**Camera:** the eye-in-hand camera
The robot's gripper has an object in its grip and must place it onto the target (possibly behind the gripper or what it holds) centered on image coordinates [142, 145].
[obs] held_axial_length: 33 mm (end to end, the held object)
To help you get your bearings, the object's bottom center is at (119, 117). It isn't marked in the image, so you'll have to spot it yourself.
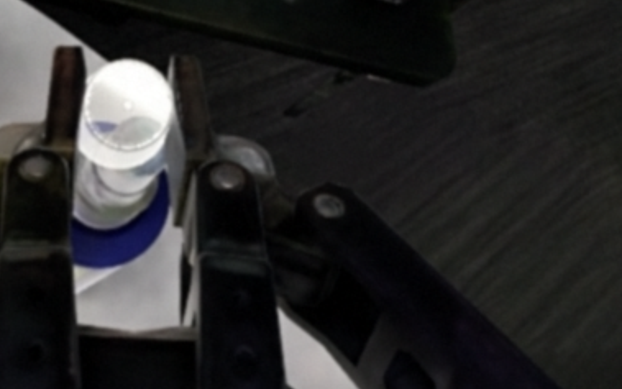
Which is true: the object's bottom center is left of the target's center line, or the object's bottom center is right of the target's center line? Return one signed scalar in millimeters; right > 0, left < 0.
-7.8
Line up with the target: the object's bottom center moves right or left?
Right
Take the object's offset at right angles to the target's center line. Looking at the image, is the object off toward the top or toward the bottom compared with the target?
It's off toward the top of the image.
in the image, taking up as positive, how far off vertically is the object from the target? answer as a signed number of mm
+5.7 mm
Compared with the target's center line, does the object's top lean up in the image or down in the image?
Down
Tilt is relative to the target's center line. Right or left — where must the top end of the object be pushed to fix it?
It must be pushed to the right.
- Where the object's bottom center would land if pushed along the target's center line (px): (115, 123)
